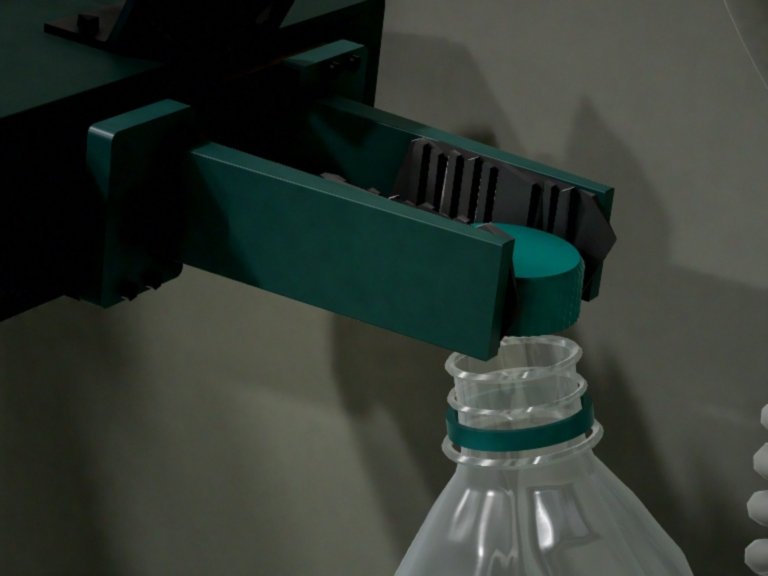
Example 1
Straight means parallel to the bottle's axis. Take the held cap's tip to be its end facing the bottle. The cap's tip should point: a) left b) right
b
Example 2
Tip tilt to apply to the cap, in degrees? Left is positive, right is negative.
-12.1°
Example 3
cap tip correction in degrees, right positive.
12.1
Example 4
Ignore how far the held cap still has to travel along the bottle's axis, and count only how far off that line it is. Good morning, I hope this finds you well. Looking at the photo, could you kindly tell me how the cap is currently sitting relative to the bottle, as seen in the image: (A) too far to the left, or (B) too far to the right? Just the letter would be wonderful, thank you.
A
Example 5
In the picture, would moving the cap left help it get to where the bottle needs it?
No
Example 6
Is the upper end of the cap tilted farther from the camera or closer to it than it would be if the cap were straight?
closer
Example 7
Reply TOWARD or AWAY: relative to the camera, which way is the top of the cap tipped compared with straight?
TOWARD
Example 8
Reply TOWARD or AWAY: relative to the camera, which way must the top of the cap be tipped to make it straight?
AWAY
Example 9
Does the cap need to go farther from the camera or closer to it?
Closer to the camera, by 1.2 mm.
